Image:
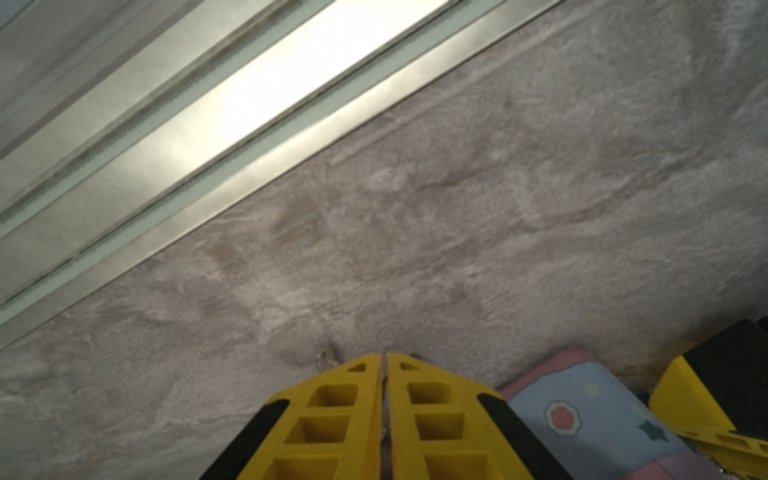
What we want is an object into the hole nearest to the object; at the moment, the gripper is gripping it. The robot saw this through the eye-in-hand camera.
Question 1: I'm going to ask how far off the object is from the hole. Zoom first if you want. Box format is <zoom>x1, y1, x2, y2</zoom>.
<zoom>290, 310, 460, 480</zoom>
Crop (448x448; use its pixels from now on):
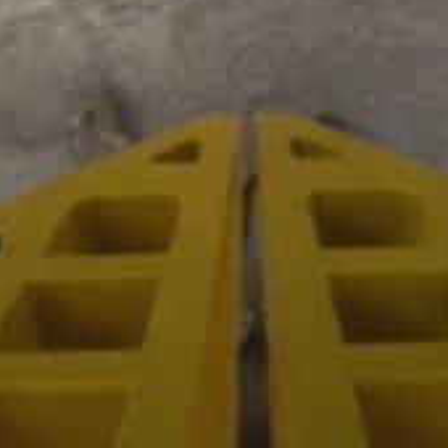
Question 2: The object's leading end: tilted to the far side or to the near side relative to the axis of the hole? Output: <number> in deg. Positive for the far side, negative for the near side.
-1
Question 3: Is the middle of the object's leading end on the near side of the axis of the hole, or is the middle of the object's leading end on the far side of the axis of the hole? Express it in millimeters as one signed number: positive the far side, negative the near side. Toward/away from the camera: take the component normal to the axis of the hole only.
-0.5
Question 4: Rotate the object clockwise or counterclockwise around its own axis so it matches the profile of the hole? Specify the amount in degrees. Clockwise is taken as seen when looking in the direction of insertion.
counterclockwise, 12°
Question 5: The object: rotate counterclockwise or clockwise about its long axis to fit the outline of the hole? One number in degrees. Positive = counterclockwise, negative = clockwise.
+12
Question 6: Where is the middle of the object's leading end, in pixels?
(240, 335)
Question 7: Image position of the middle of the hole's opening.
(235, 343)
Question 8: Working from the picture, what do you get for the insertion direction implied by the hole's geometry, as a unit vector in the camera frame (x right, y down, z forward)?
[-0.08, 0.94, 0.34]
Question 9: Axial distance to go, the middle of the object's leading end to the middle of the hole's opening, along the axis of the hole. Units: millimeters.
2.9 mm
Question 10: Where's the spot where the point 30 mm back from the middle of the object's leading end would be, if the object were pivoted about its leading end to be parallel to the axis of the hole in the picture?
(258, 187)
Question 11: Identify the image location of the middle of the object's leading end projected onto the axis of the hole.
(236, 330)
